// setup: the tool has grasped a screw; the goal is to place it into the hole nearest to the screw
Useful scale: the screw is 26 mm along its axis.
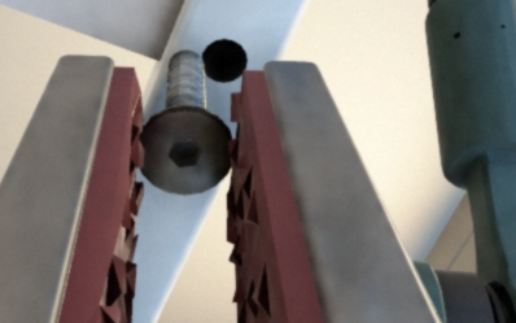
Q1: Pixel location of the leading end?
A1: [186, 64]
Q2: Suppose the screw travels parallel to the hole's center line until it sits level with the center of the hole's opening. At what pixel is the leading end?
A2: [186, 59]
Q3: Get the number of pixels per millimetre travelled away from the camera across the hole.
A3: 6.8
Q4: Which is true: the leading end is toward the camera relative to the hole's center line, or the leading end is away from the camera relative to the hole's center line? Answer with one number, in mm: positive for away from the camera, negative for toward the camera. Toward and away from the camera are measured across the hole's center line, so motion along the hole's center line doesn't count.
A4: 0
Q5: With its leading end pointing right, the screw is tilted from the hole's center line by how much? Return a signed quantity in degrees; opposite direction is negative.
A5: -1.0
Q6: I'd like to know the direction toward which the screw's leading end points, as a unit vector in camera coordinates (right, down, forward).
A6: [0.01, -0.41, 0.91]
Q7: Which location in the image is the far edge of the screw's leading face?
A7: [186, 81]
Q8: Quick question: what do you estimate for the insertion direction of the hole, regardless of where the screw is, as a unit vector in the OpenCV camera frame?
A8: [0.02, -0.41, 0.91]
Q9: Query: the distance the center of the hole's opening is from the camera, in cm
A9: 10.0 cm
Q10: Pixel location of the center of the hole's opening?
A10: [224, 61]
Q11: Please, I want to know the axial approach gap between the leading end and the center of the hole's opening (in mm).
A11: 2 mm
